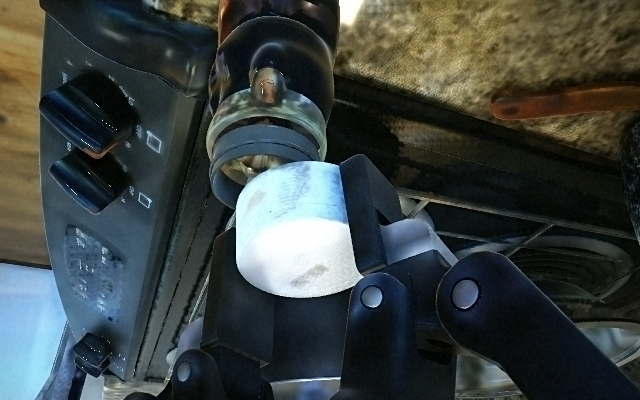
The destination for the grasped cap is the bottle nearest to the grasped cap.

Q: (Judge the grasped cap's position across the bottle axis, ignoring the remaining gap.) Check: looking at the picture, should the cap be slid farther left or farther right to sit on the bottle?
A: Farther left

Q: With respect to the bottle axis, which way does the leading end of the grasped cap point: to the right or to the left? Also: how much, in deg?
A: Left, 3°

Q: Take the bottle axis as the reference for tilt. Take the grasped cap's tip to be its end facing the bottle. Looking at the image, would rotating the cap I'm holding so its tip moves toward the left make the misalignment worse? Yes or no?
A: Yes

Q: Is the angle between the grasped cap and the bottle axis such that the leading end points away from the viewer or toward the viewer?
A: Away

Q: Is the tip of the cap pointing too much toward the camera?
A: No

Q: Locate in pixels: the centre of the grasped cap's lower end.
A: [305, 209]

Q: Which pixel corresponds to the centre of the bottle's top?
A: [264, 188]

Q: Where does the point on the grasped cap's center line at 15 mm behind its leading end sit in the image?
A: [308, 250]

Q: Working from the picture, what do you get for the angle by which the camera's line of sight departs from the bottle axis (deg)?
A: 54°

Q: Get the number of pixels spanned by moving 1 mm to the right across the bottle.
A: 3.3

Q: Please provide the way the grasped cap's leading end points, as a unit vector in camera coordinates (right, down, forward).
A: [-0.08, -0.75, 0.66]

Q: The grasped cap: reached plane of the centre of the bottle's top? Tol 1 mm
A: No

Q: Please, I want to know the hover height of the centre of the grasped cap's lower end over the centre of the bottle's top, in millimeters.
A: 7.6 mm

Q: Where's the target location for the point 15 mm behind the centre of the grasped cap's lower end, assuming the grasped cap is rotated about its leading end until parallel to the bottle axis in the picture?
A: [304, 253]

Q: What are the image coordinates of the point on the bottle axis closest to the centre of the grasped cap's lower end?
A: [263, 208]

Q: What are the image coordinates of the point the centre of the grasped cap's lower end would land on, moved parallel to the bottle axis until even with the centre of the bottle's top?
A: [305, 189]
